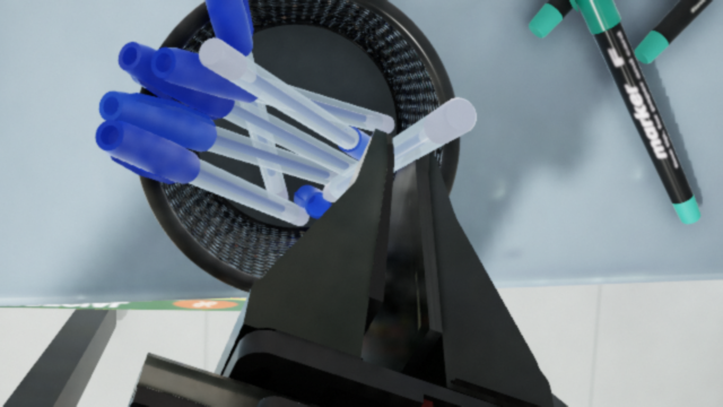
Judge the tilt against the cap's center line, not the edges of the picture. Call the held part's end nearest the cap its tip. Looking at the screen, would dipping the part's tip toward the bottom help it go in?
No

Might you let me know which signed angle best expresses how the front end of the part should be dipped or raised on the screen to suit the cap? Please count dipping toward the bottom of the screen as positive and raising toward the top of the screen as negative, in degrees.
-13°

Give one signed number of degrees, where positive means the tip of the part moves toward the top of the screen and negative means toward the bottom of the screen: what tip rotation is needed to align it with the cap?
13

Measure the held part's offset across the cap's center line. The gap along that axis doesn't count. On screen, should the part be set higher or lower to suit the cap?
lower

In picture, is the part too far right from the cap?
Yes

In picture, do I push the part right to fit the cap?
No

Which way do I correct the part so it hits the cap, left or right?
left

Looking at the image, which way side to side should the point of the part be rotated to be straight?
Right

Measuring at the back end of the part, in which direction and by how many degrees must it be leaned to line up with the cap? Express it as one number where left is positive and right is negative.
+6°

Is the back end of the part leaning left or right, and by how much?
Right, 6°
